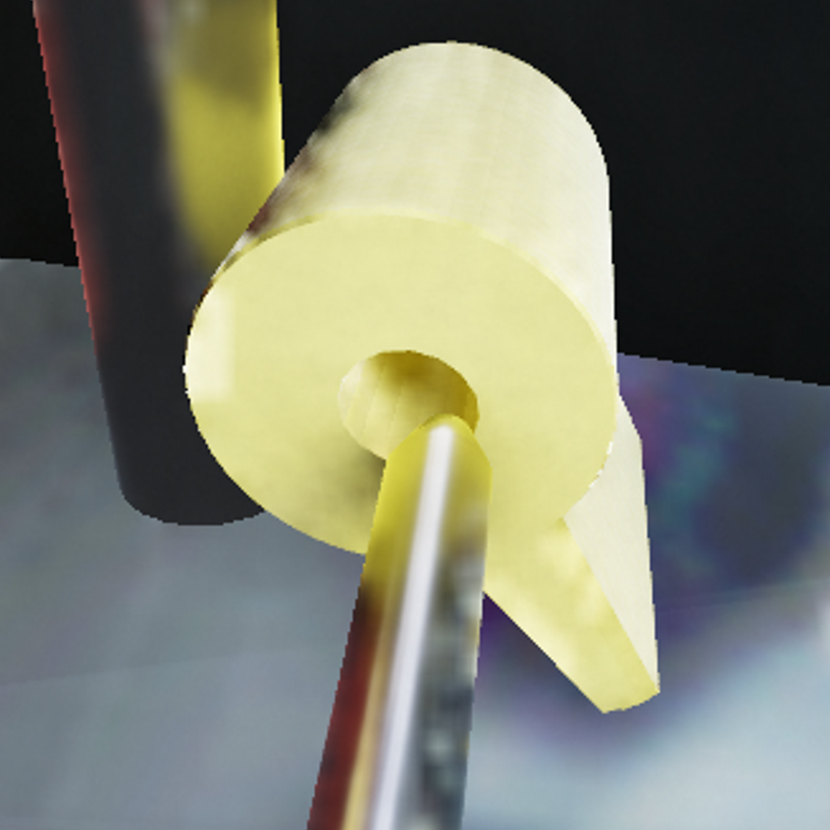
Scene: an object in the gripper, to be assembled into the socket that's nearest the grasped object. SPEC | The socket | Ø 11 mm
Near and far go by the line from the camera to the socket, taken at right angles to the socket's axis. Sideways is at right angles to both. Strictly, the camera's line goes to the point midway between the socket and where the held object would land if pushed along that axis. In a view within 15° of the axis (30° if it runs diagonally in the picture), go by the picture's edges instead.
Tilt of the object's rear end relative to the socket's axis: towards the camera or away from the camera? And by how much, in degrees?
3.6 degrees away
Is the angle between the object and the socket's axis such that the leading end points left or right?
Left
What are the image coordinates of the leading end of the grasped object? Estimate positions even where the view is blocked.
(445, 433)
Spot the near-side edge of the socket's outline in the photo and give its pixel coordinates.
(422, 352)
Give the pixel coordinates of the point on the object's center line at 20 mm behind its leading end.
(416, 625)
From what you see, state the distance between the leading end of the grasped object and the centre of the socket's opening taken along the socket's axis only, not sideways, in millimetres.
3
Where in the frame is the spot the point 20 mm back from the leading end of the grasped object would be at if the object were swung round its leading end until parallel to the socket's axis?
(409, 611)
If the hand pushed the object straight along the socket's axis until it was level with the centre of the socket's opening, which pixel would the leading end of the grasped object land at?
(449, 413)
